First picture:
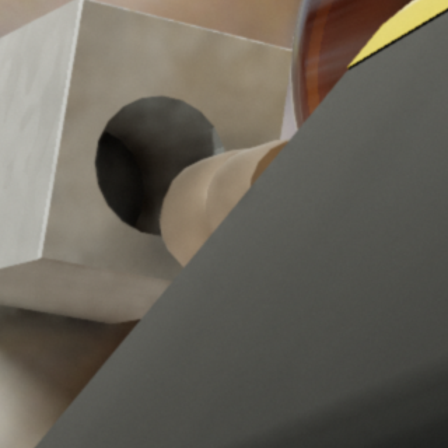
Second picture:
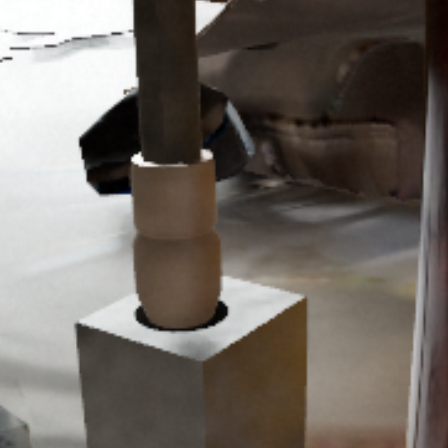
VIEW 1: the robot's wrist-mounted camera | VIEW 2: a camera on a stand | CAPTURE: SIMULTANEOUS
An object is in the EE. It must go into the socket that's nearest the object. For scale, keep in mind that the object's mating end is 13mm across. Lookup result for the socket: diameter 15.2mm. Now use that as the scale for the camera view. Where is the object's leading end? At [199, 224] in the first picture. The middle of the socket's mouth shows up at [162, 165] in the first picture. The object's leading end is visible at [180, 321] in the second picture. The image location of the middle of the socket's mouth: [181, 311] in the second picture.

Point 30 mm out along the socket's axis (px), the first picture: [282, 128]
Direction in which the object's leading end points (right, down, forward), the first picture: [-0.52, 0.17, 0.84]
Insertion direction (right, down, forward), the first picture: [-0.52, 0.16, 0.84]
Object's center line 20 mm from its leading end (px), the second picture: [174, 194]
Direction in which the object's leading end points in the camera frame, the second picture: [0.06, 0.93, 0.35]
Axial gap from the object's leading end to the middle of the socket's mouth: 1.7 mm
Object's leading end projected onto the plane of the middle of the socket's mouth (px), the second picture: [181, 331]
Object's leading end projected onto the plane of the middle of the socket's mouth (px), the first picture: [192, 226]
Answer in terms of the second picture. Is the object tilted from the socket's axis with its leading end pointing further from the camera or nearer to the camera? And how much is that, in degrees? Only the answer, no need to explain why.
0°
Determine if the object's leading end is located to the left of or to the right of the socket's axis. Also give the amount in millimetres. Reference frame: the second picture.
0.2 mm left
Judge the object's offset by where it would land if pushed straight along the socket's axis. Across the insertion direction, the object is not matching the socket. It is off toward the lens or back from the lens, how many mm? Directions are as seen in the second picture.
Toward the lens, 7.4 mm.
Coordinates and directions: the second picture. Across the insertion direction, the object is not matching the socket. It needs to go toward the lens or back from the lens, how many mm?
Back from the lens, 7.4 mm.
